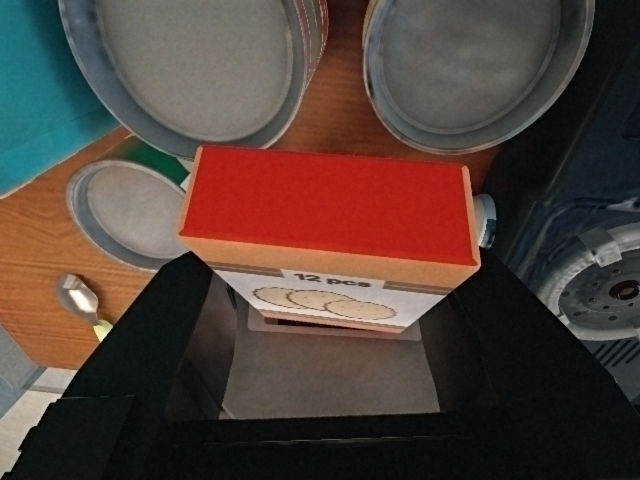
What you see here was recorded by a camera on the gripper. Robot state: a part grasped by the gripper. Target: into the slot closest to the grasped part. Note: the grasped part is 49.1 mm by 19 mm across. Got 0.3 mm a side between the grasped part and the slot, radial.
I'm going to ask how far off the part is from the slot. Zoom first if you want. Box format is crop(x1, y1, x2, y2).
crop(190, 80, 470, 360)
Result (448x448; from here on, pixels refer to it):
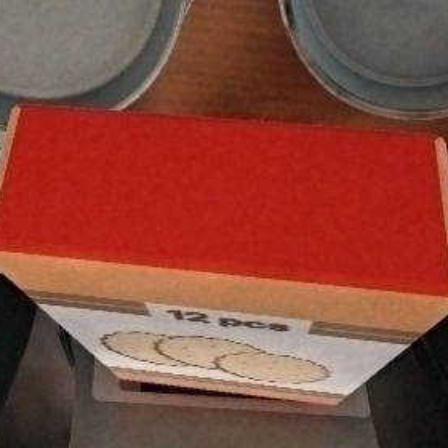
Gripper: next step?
Turn the part 4° counterclockwise, as seen from its back end. Then push it straight in.
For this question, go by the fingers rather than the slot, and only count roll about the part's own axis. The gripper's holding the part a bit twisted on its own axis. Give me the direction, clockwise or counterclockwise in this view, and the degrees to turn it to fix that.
Counterclockwise, 9°
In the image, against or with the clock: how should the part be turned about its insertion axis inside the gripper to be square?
against the clock
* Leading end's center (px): [227, 349]
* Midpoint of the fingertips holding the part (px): [214, 309]
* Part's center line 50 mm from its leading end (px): [221, 265]
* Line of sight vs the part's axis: 13°
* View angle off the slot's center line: 13°
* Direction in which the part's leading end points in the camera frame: [0.05, 0.39, 0.92]
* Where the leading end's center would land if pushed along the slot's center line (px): [227, 350]
